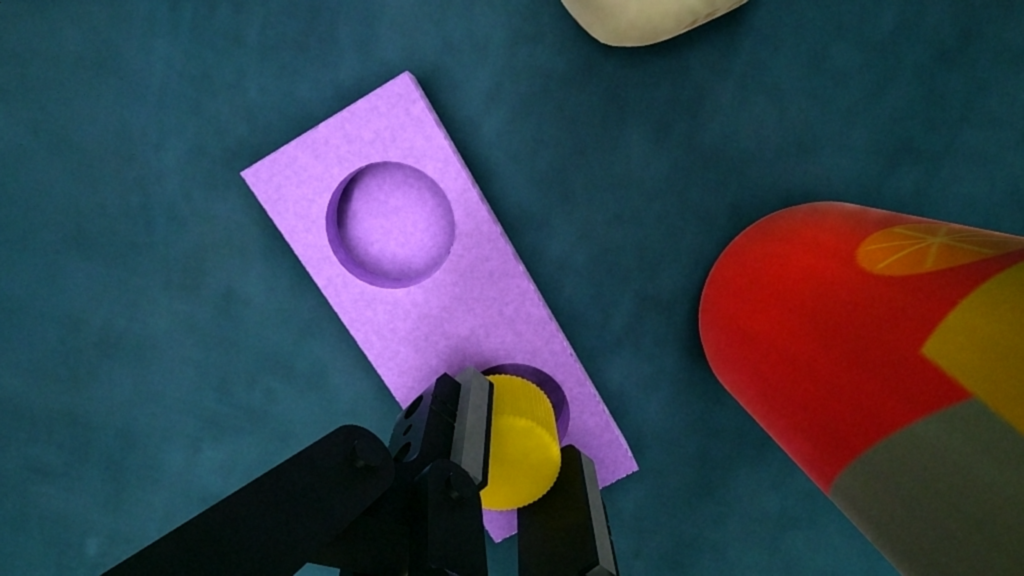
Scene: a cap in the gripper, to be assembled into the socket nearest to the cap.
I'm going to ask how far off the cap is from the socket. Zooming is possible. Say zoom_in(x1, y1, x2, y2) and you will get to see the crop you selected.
zoom_in(320, 286, 610, 576)
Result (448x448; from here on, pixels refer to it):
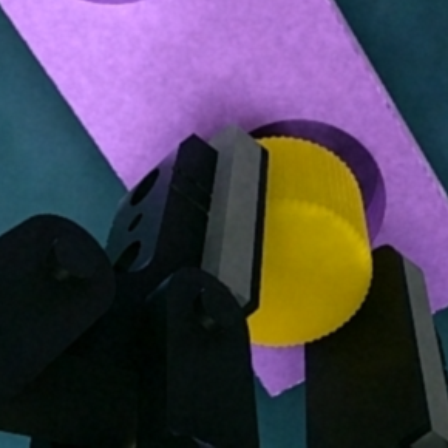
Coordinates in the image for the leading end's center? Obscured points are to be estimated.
(277, 207)
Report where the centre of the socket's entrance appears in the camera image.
(296, 203)
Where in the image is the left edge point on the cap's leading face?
(193, 213)
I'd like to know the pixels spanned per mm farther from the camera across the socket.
5.1
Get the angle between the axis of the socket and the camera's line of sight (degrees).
27.8 degrees
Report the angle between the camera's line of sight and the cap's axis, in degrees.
36.6 degrees
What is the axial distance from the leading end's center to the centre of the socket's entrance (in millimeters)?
3.1 mm
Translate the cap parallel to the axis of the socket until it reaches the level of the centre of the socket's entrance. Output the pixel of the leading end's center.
(277, 198)
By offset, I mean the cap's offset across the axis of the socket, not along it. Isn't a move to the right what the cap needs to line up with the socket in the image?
Yes
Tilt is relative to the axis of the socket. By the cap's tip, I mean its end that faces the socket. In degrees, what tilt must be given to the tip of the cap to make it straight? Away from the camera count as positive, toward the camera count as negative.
+8.7°
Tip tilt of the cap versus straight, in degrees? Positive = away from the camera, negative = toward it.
-8.7°
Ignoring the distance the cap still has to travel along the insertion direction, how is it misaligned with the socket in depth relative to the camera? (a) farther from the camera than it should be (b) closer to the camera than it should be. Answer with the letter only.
b
